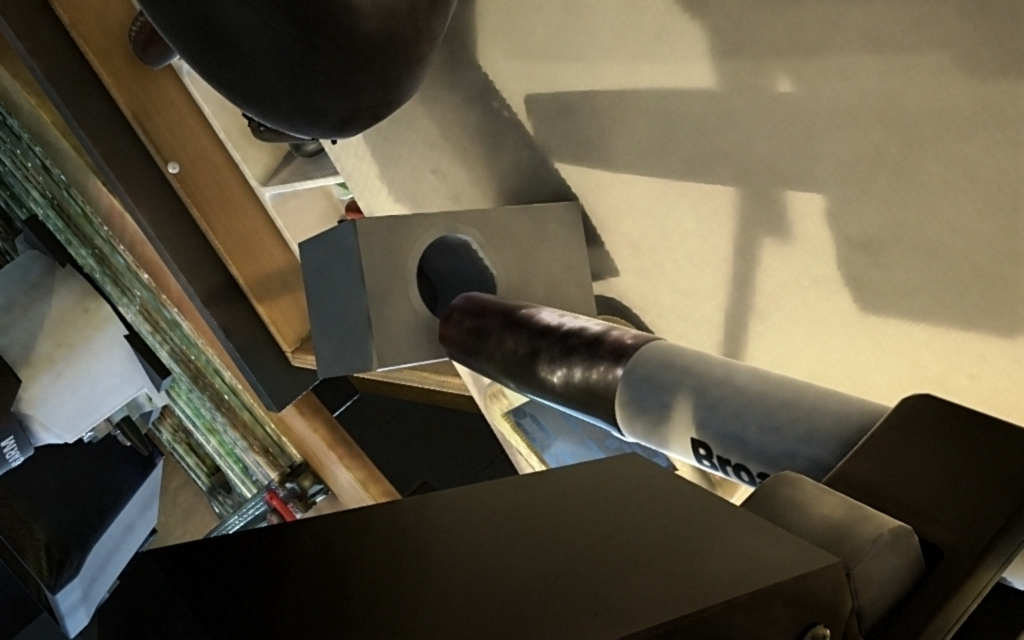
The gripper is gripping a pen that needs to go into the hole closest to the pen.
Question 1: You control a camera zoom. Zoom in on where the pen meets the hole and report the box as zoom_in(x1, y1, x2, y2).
zoom_in(360, 180, 820, 640)
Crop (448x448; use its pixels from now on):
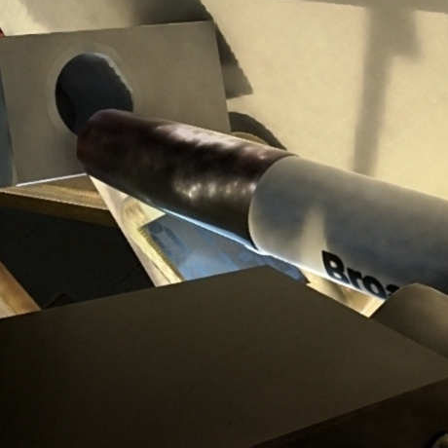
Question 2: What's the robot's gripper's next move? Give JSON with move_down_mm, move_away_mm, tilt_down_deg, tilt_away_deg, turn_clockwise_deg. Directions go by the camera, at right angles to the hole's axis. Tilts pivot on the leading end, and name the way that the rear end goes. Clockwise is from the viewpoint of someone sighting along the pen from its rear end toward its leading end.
{"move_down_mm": -10.3, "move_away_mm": 4.8, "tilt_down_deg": -19, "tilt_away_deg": -7, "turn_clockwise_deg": 0}
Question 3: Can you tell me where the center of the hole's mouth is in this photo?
(95, 97)
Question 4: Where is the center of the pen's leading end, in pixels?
(102, 143)
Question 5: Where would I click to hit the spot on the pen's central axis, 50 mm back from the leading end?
(274, 202)
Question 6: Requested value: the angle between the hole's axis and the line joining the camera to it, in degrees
30°
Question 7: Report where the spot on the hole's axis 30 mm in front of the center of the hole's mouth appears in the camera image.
(167, 77)
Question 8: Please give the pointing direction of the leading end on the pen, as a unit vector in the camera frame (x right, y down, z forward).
[-0.66, -0.21, 0.73]
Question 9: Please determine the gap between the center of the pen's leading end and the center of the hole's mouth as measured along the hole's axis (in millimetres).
6.8 mm
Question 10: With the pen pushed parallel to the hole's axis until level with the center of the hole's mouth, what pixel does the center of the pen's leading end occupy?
(87, 146)
